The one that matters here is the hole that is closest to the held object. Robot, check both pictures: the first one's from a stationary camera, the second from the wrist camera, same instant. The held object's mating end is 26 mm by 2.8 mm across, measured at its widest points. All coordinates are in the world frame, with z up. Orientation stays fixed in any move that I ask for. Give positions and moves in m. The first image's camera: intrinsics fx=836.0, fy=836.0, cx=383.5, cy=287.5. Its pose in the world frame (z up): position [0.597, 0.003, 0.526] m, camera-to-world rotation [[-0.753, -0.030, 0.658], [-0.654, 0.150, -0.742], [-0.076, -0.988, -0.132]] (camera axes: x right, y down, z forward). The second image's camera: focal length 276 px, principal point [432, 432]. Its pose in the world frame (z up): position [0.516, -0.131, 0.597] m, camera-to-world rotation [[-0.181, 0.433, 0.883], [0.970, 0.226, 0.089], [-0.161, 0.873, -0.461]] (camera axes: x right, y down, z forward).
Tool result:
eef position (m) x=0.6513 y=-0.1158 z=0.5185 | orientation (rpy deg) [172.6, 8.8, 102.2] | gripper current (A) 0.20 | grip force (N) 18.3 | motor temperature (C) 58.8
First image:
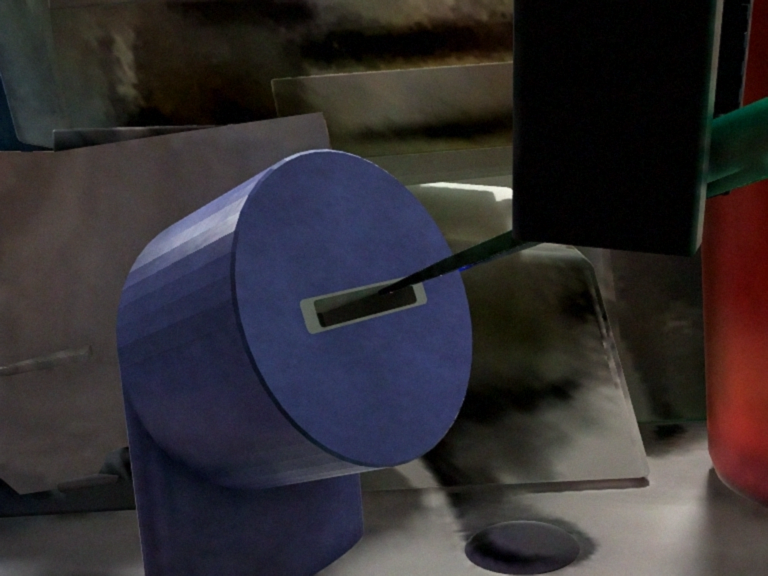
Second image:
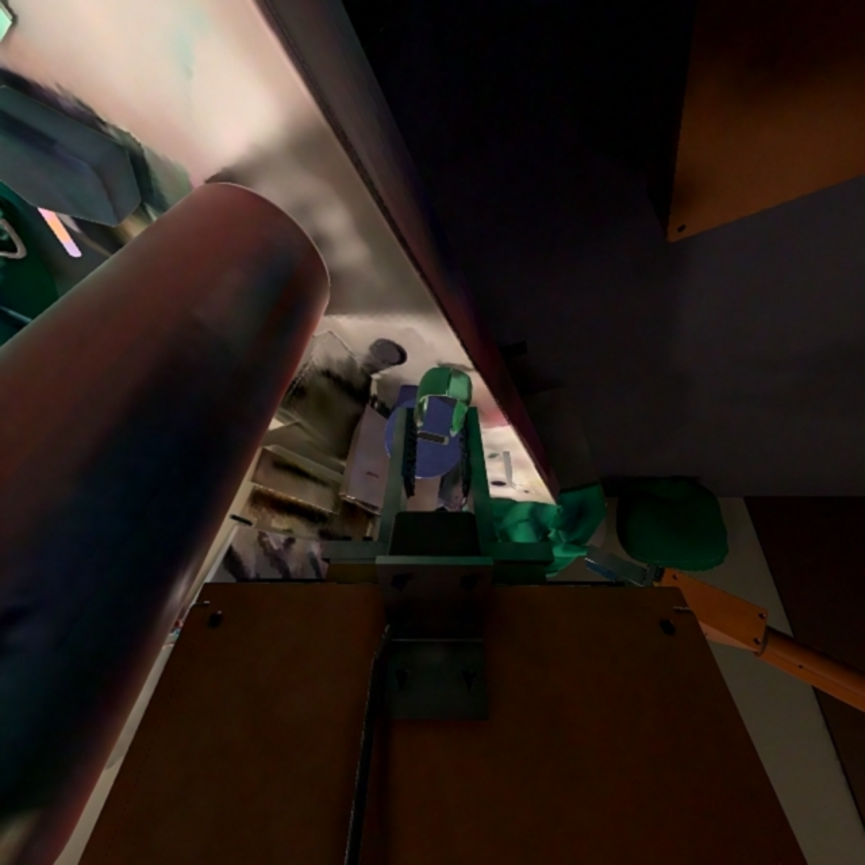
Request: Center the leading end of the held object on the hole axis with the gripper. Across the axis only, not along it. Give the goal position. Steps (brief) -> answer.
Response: Now at x=0.6513 y=-0.1158 z=0.5185
Move by x=0.0000 y=-0.0044 z=0.0000
x: 0.6513 + 0.0000 = 0.6513
y: -0.1158 - 0.0044 = -0.1202
z: 0.5185 + 0.0000 = 0.5185
Answer: x=0.6513 y=-0.1202 z=0.5185
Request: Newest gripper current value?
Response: 0.20 A
